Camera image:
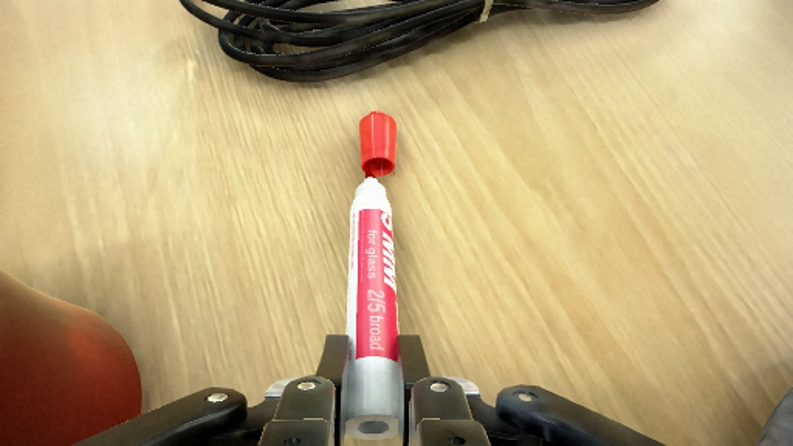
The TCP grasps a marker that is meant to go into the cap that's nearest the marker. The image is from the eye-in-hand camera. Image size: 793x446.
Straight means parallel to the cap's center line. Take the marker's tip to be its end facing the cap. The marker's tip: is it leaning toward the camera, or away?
away
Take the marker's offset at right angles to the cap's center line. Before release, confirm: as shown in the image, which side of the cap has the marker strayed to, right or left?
Left
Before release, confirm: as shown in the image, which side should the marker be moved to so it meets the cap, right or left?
Right
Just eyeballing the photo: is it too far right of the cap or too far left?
It's too far left.
